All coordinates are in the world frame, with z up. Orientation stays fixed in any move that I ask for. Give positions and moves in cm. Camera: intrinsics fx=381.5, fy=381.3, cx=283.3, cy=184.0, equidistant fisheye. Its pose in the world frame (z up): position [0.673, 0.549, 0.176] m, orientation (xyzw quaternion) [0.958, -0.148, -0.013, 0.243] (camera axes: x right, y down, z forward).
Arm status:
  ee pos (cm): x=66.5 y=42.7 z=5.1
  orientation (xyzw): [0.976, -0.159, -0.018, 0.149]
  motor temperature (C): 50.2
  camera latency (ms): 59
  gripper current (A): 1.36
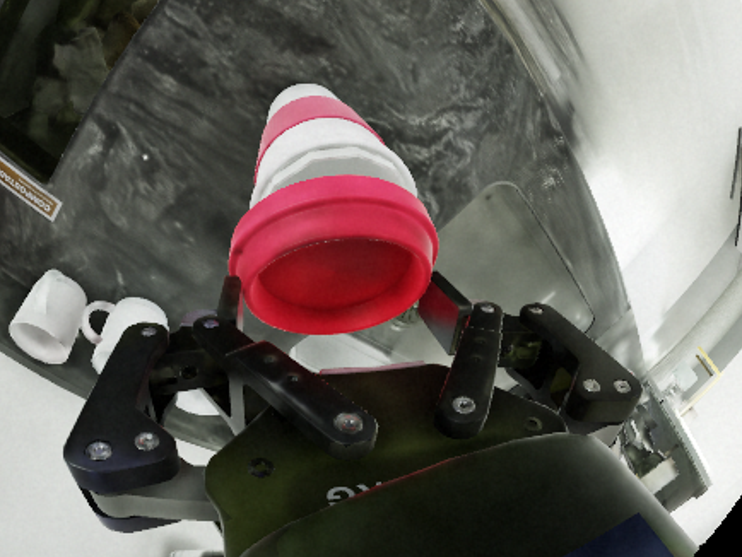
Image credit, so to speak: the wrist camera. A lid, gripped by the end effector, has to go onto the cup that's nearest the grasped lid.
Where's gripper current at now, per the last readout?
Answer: 1.36 A

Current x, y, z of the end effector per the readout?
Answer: x=66.5 y=42.7 z=5.1

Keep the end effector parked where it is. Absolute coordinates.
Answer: x=66.5 y=42.7 z=5.1
